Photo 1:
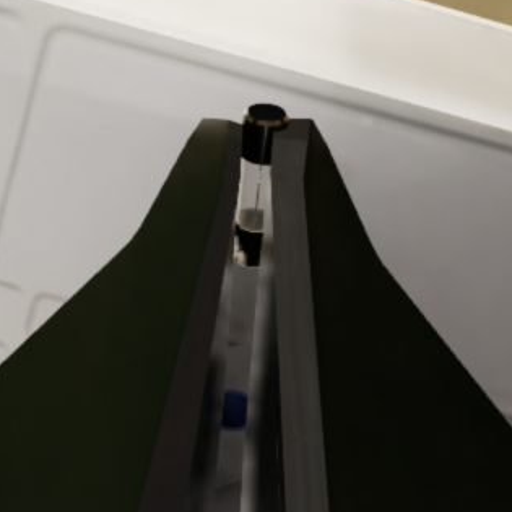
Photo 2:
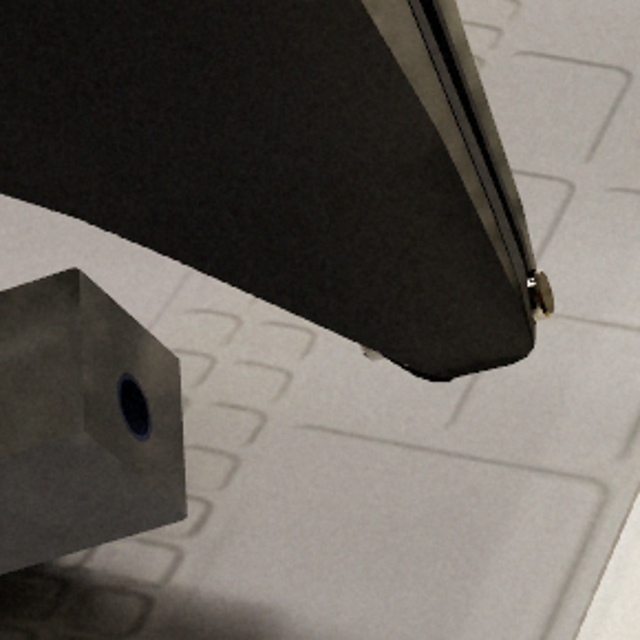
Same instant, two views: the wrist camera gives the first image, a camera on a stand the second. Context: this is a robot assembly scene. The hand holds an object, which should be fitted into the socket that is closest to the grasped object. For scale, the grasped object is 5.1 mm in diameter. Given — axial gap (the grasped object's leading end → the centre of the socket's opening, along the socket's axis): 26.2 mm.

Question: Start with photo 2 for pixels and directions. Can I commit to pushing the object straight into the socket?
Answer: No. Tilt the object's tail end 3° toward the top of the picture, pivoting on its leading end. Then guide it straight in.
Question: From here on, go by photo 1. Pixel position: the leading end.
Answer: [251, 257]
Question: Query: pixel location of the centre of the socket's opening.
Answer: [231, 410]
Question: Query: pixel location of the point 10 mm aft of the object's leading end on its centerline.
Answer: [258, 185]
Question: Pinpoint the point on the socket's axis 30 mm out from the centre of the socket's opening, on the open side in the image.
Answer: [251, 231]
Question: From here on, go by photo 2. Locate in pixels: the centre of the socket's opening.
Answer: [134, 407]
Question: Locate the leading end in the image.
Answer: [364, 337]
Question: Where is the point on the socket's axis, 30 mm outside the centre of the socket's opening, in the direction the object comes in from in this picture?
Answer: [398, 325]
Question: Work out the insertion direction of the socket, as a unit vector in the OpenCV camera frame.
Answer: [-0.91, 0.29, 0.28]
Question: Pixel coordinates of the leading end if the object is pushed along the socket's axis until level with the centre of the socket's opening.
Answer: [133, 408]
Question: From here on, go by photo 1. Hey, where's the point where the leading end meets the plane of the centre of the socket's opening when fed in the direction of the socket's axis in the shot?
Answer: [233, 410]
